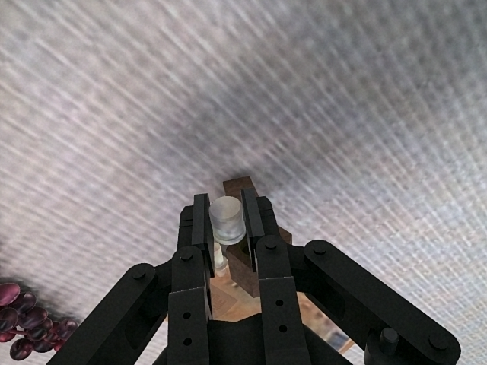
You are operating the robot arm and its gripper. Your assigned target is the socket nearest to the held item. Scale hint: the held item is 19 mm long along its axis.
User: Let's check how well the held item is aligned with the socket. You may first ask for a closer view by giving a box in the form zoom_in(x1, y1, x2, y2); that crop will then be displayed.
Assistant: zoom_in(150, 190, 300, 340)
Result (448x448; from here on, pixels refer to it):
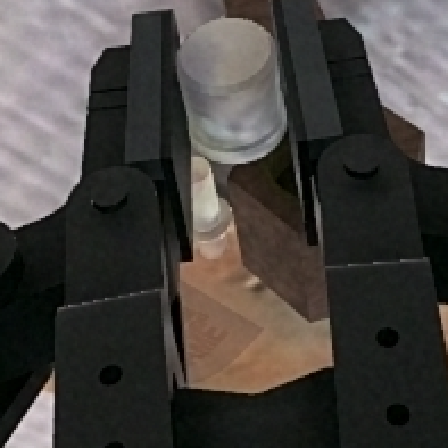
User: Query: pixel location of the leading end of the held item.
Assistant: [237, 124]
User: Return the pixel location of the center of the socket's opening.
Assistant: [326, 154]
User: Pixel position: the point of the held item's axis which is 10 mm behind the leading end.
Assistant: [231, 85]
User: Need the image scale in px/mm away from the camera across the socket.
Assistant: 4.2
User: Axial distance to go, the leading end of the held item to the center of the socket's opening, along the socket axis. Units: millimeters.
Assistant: 11.3 mm
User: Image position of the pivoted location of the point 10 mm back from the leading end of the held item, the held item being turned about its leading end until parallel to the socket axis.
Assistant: [230, 82]
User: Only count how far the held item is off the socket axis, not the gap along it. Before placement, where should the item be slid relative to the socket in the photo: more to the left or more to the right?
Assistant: It should be slid more to the right.
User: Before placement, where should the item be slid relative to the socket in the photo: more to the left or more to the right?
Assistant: It should be slid more to the right.
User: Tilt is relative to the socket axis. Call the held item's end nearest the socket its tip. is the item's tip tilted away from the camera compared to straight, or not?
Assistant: yes
